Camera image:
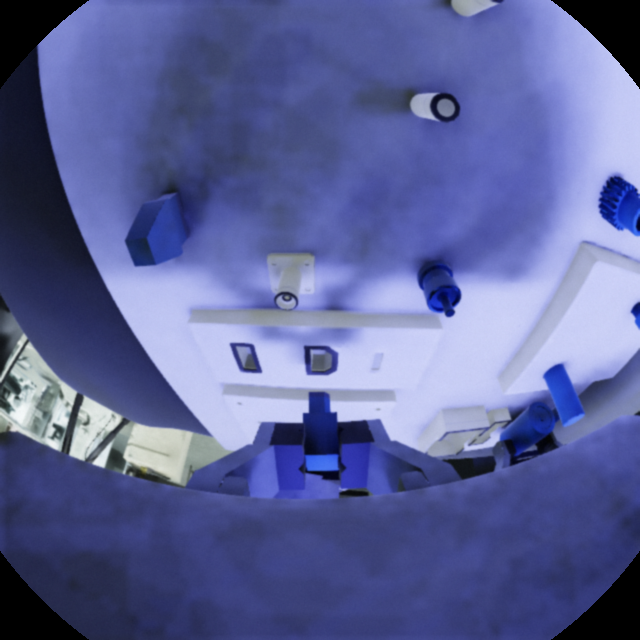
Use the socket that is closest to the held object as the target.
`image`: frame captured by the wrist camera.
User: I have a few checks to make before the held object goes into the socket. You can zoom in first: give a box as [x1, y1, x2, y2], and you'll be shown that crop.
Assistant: [200, 320, 380, 500]
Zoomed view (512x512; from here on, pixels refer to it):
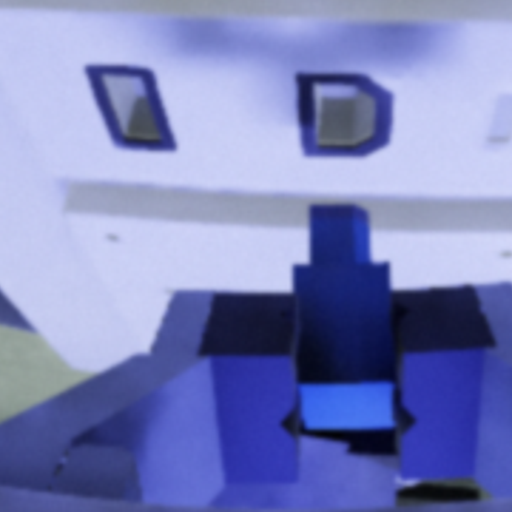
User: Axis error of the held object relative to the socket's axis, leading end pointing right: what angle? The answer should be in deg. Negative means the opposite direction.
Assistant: -4
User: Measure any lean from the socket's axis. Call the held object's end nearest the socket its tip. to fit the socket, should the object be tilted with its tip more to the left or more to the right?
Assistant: right
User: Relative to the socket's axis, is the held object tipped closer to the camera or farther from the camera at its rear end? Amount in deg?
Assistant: Closer, 2°
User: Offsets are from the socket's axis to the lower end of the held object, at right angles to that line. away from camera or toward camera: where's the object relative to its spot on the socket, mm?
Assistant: toward camera, 4.6 mm
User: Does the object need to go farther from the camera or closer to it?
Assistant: Farther from the camera, by 4.6 mm.
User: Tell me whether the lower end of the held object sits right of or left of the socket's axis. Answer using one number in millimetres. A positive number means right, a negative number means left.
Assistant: 0.2
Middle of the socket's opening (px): [344, 119]
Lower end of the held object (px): [340, 233]
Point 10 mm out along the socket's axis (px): [342, 168]
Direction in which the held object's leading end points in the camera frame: [-0.03, -0.68, 0.73]
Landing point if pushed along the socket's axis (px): [346, 102]
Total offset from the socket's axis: 4.6 mm
